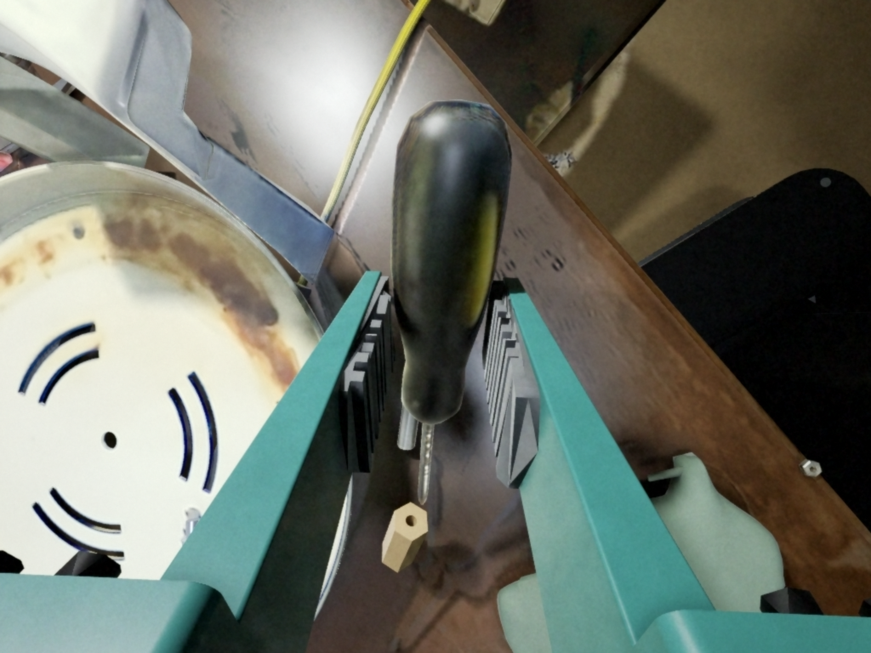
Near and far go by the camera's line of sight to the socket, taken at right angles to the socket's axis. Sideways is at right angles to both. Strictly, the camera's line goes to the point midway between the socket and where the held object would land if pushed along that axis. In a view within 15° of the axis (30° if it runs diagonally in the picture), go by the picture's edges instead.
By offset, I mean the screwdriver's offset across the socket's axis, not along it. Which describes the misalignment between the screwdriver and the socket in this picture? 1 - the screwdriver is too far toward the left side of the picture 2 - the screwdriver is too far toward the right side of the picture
2
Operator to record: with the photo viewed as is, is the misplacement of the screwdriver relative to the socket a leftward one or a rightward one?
Rightward
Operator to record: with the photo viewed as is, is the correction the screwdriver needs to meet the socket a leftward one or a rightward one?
Leftward
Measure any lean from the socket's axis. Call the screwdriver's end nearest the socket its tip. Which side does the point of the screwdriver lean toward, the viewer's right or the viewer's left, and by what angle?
The viewer's right, 9.9°
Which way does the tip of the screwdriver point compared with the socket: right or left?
Right
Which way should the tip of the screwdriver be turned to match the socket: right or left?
Left
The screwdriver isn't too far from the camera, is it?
Yes, it is.
